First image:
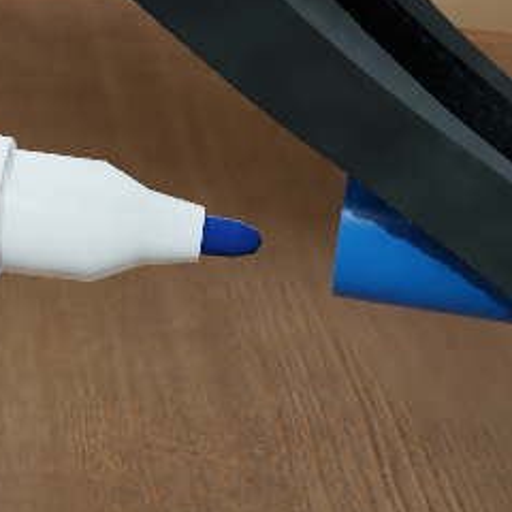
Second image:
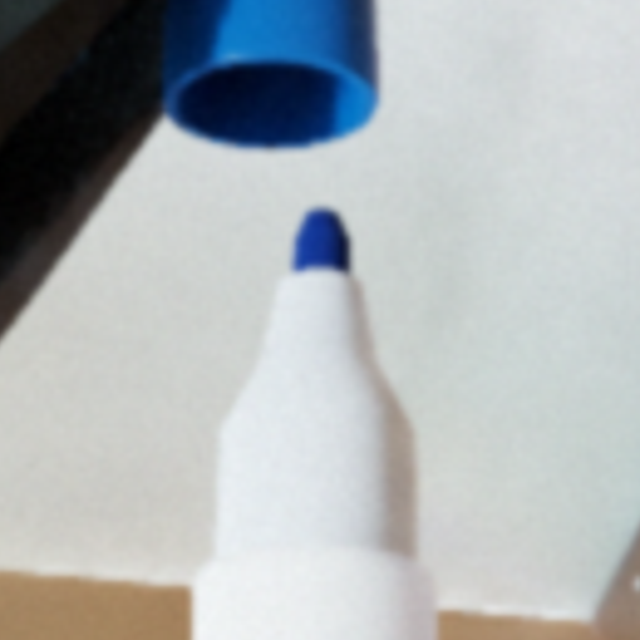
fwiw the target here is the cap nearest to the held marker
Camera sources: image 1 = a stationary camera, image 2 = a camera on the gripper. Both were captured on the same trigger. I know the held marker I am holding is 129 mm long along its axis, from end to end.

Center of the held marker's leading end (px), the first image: (262, 242)
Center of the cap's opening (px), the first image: (343, 223)
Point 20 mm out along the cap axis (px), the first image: (155, 194)
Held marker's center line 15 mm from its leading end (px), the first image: (121, 224)
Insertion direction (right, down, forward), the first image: [0.97, 0.15, -0.17]
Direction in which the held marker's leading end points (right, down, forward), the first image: [0.99, 0.13, -0.03]
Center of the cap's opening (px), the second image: (270, 105)
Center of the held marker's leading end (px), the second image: (322, 208)
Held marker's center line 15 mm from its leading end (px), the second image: (318, 402)
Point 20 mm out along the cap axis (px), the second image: (269, 368)
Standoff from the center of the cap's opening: 8.1 mm
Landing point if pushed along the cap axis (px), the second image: (322, 106)
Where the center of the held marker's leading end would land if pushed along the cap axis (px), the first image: (339, 254)
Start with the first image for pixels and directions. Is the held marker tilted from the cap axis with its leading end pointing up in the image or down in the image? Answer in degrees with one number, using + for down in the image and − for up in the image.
-1.7
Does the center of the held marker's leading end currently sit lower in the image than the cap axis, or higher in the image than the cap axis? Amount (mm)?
3.3 mm lower
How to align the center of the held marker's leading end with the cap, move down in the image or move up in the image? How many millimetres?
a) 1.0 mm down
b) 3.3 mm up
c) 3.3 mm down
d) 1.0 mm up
b
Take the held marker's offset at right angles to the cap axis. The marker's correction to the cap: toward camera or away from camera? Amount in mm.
Toward camera, 1.6 mm.
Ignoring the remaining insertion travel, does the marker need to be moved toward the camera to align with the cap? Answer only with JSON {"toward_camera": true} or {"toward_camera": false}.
{"toward_camera": true}
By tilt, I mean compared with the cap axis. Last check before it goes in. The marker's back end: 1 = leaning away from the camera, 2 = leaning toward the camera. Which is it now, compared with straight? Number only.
2
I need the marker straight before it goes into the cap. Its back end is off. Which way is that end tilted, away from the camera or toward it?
Toward the camera.
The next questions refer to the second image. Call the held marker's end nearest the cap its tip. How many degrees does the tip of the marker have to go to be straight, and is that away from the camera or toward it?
8.1°, toward the camera
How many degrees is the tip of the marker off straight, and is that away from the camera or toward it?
8.1°, away from the camera
